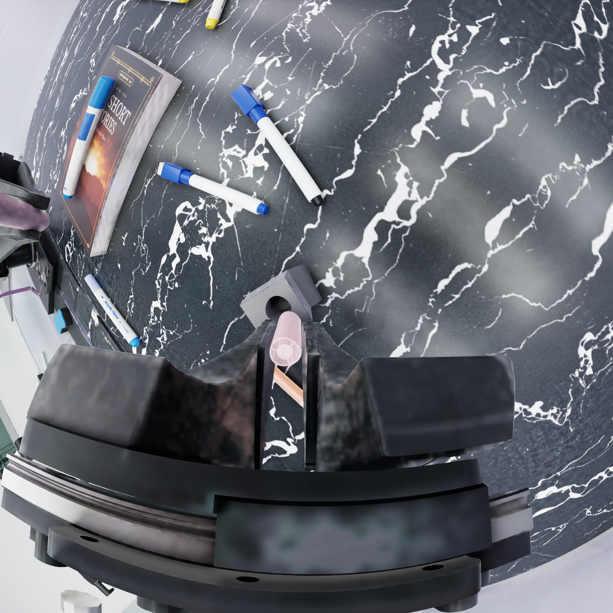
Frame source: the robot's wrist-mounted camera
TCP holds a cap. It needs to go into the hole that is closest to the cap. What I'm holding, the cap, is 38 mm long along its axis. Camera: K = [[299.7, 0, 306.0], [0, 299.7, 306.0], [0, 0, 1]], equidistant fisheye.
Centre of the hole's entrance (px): (278, 308)
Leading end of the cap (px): (289, 322)
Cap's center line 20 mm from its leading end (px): (287, 335)
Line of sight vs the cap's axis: 18°
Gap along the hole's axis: 2.5 mm
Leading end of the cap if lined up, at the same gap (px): (277, 310)
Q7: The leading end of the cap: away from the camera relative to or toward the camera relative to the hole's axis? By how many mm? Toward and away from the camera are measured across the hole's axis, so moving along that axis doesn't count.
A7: 5.2 mm away
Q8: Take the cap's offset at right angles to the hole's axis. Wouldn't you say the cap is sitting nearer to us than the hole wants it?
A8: No
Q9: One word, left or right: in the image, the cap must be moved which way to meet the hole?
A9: left
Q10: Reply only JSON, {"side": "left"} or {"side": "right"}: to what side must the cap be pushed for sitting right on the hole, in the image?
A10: {"side": "left"}
